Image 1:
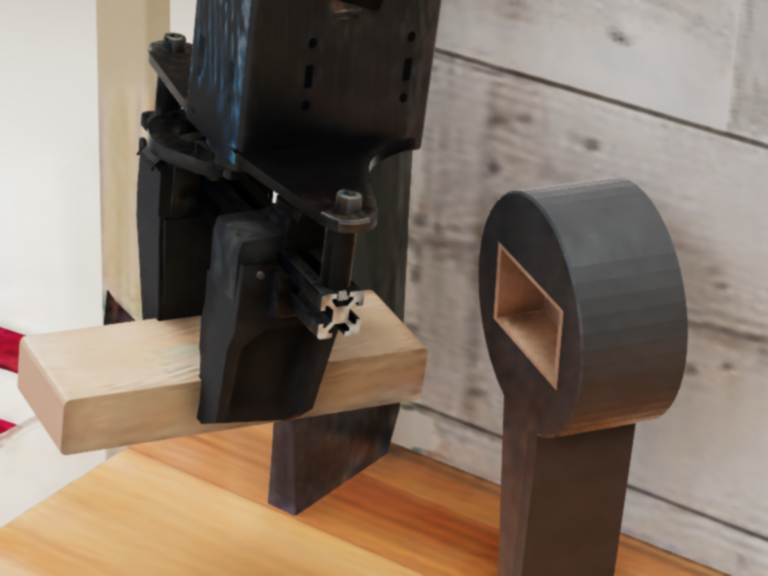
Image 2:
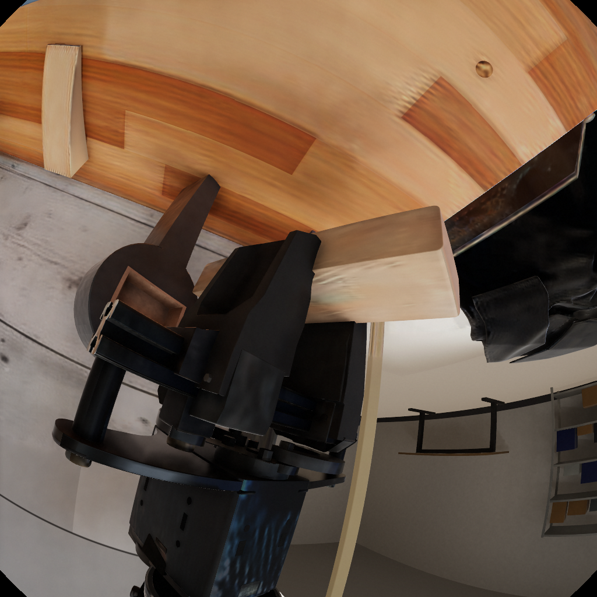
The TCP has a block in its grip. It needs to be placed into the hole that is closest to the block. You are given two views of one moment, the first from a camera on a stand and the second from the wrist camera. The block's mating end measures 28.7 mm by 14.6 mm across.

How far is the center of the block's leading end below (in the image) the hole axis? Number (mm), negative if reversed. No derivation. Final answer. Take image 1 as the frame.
2

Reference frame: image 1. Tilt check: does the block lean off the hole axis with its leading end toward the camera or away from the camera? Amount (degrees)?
Away, 7 degrees

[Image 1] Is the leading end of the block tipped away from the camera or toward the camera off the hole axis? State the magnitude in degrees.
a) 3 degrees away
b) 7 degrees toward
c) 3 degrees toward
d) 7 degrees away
d

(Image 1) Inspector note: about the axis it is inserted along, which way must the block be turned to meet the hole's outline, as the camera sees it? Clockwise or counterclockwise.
counterclockwise

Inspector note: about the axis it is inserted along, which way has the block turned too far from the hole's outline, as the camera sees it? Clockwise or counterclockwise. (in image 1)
clockwise

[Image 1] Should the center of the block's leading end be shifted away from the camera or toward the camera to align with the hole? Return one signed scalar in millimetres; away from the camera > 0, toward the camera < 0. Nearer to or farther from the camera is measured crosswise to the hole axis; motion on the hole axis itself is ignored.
-22

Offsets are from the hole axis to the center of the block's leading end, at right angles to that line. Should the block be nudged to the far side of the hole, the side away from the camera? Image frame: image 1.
No

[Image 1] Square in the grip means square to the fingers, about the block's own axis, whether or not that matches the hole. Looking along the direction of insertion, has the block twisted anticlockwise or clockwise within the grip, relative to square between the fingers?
clockwise
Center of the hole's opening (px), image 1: [527, 314]
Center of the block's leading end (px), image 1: [398, 343]
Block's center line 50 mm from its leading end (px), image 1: [207, 372]
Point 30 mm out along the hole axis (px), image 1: [408, 333]
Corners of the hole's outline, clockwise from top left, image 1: [501, 248], [559, 311], [553, 382], [496, 317]
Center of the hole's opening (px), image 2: [149, 307]
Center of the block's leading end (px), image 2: [222, 296]
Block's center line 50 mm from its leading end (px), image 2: [319, 281]
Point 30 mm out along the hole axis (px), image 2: [189, 301]
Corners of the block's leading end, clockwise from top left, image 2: [205, 264], [249, 299], [239, 327], [190, 293]
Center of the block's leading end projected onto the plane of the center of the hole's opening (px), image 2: [188, 301]
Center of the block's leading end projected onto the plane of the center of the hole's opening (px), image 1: [492, 328]

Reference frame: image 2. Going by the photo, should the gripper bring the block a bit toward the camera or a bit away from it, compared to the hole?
A bit toward the camera, 23 mm.
